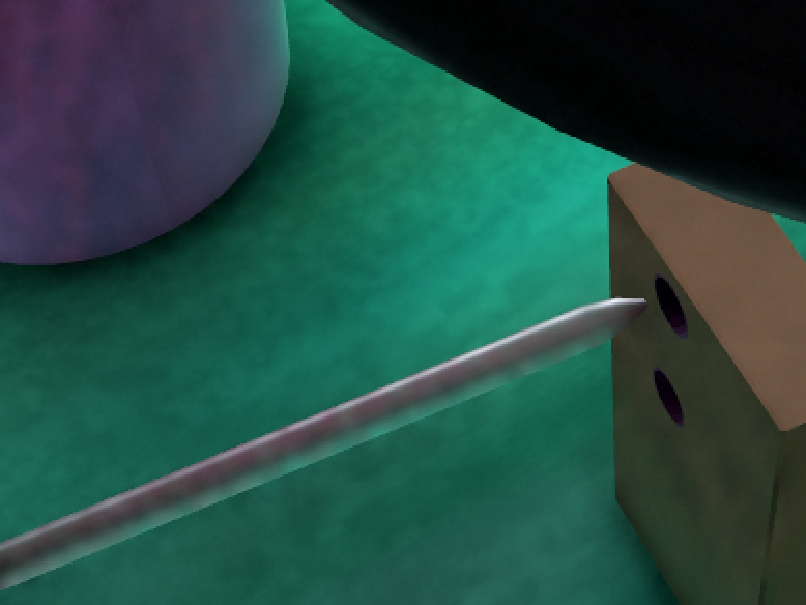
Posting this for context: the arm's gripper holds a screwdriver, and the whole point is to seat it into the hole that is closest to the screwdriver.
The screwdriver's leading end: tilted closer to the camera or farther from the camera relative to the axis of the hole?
Closer
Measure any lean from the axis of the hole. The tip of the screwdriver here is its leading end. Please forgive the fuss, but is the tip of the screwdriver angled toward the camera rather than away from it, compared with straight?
Yes
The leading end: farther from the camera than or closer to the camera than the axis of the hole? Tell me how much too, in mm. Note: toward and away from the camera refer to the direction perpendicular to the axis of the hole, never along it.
1.0 mm farther
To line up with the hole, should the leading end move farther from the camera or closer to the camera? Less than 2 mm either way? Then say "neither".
neither
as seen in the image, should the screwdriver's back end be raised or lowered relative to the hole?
it should be lowered.
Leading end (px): (645, 303)
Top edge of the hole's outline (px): (657, 276)
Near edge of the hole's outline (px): (679, 302)
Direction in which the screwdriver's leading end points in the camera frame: [0.92, -0.38, 0.07]
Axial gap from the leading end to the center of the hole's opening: 2.7 mm
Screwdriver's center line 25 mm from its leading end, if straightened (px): (478, 378)
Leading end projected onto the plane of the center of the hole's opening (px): (663, 295)
